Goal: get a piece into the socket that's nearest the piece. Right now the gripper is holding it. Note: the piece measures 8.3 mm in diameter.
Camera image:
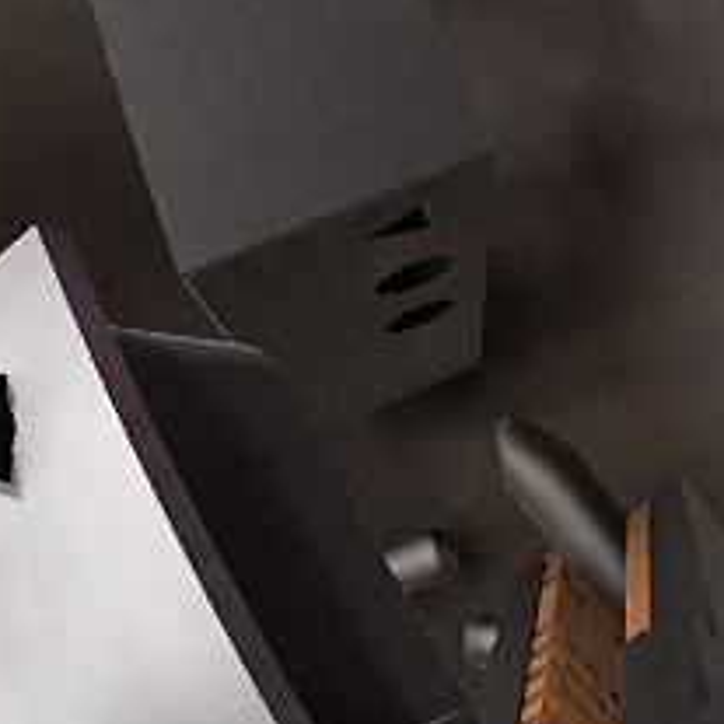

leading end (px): (504, 420)
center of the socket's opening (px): (414, 275)
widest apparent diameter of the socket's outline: 86 px
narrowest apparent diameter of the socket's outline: 23 px
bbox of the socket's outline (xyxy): [374, 255, 453, 295]
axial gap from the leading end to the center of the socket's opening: 18.6 mm
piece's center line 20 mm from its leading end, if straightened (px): (587, 596)
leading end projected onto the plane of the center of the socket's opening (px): (433, 261)
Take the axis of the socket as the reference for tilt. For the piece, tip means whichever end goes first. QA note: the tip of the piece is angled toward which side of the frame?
Left
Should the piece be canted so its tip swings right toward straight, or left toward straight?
Right
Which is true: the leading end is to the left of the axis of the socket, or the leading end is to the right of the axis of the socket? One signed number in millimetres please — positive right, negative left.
+2.5
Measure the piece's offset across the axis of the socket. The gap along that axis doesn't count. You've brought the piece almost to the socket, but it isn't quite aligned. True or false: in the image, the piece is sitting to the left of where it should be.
False
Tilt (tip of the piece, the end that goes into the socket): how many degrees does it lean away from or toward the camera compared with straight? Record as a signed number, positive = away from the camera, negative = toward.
-18.8°
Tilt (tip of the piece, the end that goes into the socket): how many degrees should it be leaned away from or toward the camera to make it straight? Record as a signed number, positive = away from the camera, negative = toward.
18.8°
